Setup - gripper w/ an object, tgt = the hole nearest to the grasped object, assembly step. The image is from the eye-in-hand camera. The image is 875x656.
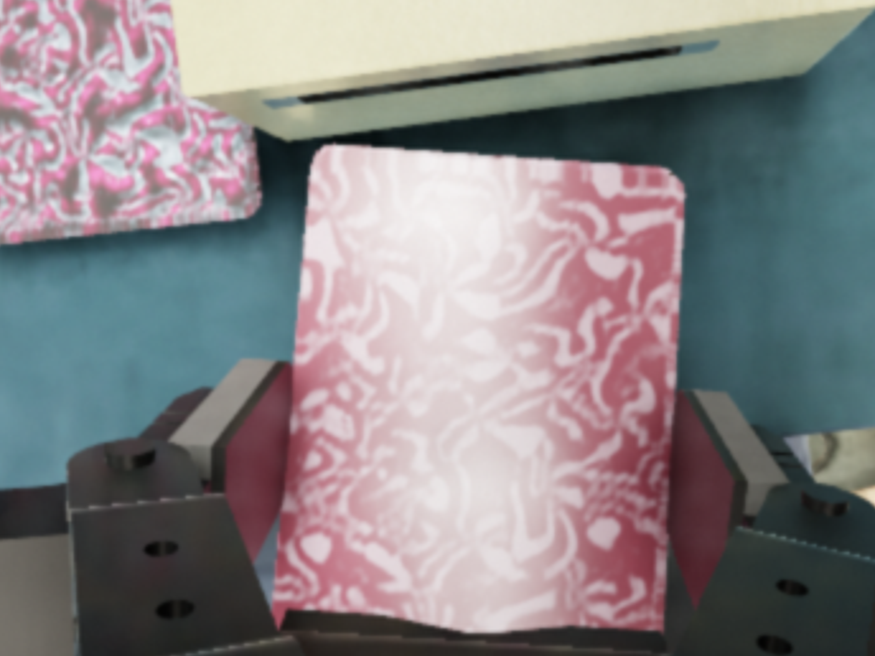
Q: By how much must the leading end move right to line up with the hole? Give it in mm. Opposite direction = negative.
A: 0

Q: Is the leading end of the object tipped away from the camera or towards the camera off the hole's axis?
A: away

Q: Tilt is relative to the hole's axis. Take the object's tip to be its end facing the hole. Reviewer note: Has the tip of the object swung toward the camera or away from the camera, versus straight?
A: The tip has swung 7° away from the camera.

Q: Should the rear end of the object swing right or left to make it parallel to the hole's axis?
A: right

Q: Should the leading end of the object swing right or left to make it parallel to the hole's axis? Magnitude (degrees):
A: left, 10°

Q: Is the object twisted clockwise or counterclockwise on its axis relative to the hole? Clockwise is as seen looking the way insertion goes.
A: clockwise
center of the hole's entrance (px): (488, 75)
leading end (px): (499, 153)
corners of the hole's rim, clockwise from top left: (294, 96), (683, 45), (679, 54), (305, 103)
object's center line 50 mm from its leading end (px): (477, 475)
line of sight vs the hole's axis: 78°
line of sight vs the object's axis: 76°
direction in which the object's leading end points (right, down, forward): [0.06, -0.99, 0.10]
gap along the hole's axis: 13 mm
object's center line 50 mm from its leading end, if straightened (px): (536, 469)
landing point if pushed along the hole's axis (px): (489, 72)
